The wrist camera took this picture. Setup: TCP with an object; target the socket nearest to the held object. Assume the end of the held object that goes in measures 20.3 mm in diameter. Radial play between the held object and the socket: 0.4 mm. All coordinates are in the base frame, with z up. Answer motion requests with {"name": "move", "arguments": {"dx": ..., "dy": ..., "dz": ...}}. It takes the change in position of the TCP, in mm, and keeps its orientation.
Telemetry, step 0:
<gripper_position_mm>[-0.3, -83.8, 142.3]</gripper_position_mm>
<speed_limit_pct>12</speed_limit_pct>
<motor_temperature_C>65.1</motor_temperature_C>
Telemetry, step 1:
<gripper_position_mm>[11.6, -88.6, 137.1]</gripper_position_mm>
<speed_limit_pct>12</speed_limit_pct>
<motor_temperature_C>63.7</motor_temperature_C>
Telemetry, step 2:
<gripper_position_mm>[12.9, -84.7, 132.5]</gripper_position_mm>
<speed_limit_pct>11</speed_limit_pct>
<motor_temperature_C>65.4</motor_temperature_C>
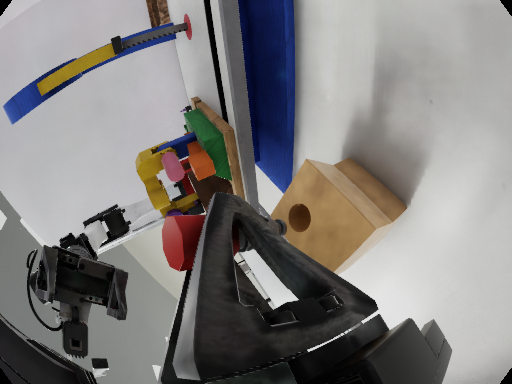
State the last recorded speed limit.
11%
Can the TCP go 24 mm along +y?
{"name": "move", "arguments": {"dx": 0.0, "dy": 24.0, "dz": 0.0}}
